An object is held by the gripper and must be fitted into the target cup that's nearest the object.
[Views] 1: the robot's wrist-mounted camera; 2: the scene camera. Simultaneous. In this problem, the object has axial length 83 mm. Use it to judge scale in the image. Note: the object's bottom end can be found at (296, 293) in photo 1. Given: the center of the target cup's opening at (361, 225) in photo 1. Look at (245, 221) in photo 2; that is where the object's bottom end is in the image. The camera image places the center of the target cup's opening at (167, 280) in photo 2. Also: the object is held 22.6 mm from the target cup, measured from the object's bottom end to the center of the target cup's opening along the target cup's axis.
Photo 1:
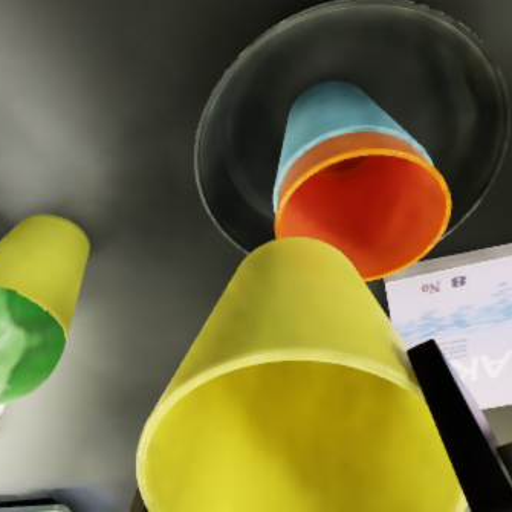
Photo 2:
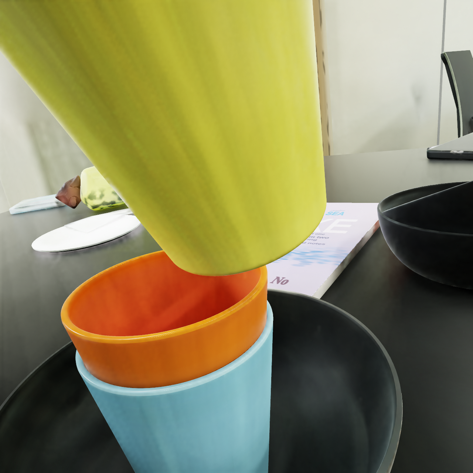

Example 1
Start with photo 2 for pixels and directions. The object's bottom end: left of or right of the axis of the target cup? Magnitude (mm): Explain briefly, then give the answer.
Leading end at (245, 221), target cup at (167, 280)
Gap along the axis ≈ 22.6 mm
Pushed straight in, it lands at (254, 282)
Its miss has a component of 84.7 px right
Scale that way ≈ 2.7 px/mm
Offset = 84.7 / 2.7 = 31.4 mm
Final answer: right, 31.4 mm
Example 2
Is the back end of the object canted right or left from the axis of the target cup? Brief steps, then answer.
Leading end at (245, 221)
50 mm back along its center line: (185, 71)
If it were straight, that would be at (222, 60)
The difference has a component of 41.6 px left
At about 3.56 px/mm, that's 41.6 / 3.56 = 11.7 mm
Its back end leans asin(11.7 / 50) = 14° that way, so its leading end points right
Final answer: left
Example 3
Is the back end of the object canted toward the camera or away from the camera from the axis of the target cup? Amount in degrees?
toward, 13°
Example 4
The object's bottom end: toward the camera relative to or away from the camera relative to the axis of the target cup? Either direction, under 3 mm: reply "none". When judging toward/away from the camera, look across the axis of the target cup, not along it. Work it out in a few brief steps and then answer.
Photo 2: leading end at (245, 221), target cup at (167, 280)
Photo 1: leading end at (296, 293), target cup at (361, 225)
Let g be the gap along the axis, d the offset away from photo 2's camera, and s the offset to the right in photo 2
s ≈ 31.4 mm
In photo 2 it looks 13.0 mm out along the axis: 0.92 g + 0.39 d - 0.04 s = 13.0
In photo 1 it looks -34.8 mm across the axis (right is positive): 0.62 d - 0.79 s = -34.8
Solving: g = 22.3 mm, d = -16.1 mm
Final answer: toward
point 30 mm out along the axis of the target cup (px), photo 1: (377, 276)
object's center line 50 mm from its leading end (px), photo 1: (298, 380)
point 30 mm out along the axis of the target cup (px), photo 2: (150, 206)
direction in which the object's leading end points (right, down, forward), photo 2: [0.33, 0.78, 0.53]
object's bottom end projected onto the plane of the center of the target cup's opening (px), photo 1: (292, 255)
